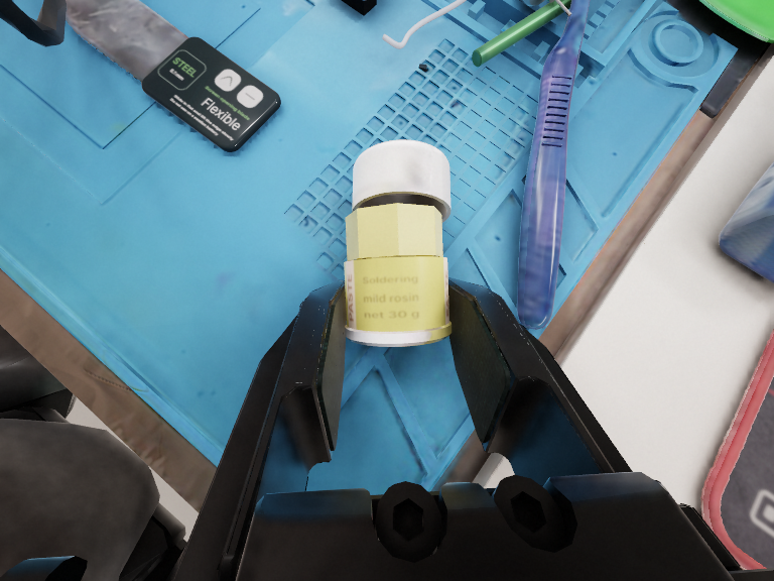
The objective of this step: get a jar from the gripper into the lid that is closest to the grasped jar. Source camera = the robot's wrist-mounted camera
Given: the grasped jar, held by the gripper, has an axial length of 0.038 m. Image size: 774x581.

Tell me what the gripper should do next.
Tilt the jar's rear end 2 degrees left and 11 degrees to the near side, pivoting on its leading end. Move the jar 2 mm right and 10 mm to the far side. Then slide it straight in.
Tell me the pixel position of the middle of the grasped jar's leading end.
[393, 215]
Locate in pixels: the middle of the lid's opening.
[401, 215]
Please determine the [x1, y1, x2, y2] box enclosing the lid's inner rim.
[356, 193, 446, 231]
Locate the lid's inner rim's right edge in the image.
[446, 214]
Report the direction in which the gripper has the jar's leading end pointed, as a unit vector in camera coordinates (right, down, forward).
[-0.04, -1.00, -0.04]
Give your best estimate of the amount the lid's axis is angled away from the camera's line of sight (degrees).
67
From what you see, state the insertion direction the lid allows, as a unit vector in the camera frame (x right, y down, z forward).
[0.01, -0.99, 0.15]
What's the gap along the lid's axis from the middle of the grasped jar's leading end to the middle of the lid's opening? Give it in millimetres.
4 mm
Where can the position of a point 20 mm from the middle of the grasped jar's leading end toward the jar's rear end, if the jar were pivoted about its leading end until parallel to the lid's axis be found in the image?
[393, 277]
